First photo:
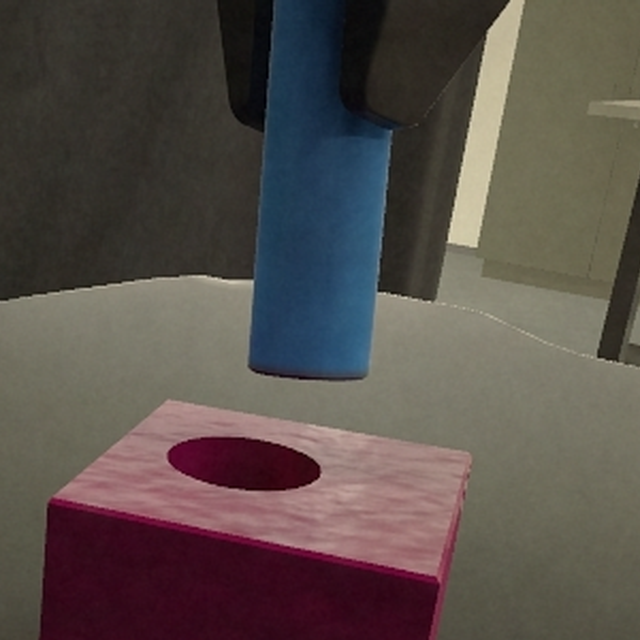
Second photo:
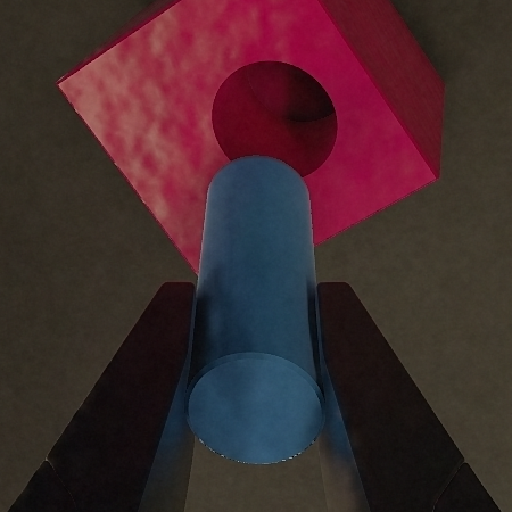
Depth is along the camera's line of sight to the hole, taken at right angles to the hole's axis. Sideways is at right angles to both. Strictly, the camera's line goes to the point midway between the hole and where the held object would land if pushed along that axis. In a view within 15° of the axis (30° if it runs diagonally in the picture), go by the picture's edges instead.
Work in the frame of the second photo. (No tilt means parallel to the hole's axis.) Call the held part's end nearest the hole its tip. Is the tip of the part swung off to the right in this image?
No.
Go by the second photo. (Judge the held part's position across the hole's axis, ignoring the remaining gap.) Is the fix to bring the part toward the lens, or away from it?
Toward the lens, 8.6 mm.
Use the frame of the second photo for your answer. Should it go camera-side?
Yes.
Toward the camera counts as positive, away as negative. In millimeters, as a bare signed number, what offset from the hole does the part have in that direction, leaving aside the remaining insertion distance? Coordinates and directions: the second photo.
-8.6
